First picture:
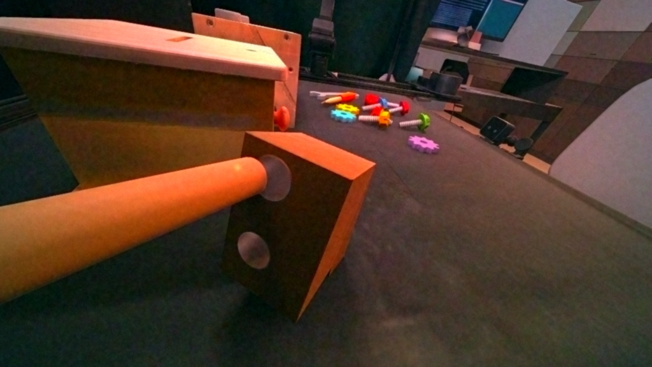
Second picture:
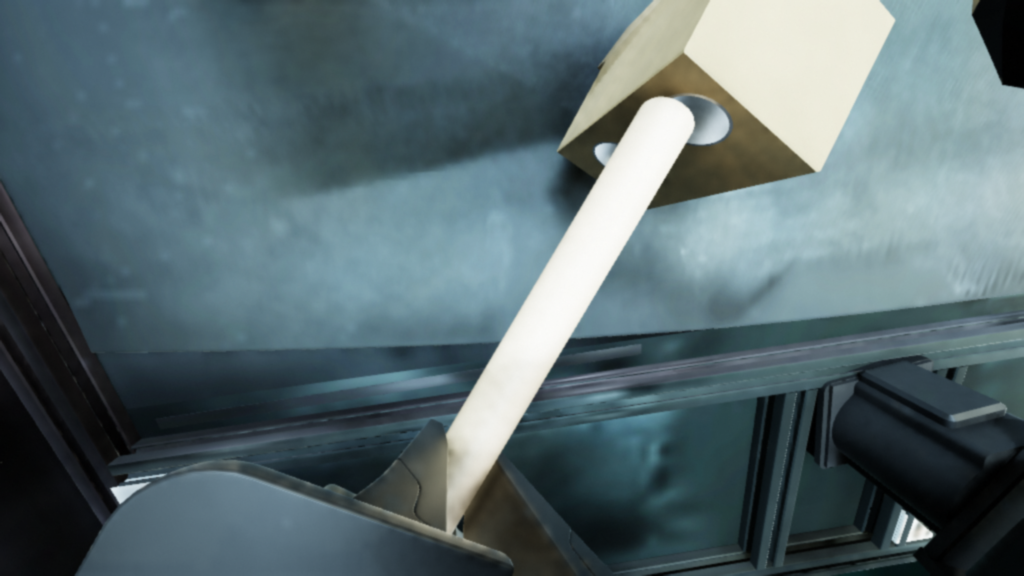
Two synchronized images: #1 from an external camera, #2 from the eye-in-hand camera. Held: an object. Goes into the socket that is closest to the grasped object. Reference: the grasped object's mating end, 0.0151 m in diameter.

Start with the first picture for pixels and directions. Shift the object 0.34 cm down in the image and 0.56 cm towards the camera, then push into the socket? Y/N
No. Swing the object's tail end 3° up in the image and 3° towards the camera, pivoting on its leading end. Then make that move, and slide it straight in.
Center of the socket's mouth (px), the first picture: (270, 179)
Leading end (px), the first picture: (255, 174)
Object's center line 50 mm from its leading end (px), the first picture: (62, 237)
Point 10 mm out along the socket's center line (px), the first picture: (252, 184)
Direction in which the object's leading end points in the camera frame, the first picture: [0.42, -0.27, 0.87]
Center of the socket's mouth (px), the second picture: (691, 121)
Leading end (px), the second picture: (669, 112)
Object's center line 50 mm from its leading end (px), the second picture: (573, 280)
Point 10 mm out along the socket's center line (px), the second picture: (674, 154)
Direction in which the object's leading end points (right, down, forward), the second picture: [0.50, -0.87, -0.02]
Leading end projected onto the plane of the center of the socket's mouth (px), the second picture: (672, 107)
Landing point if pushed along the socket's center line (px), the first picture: (257, 173)
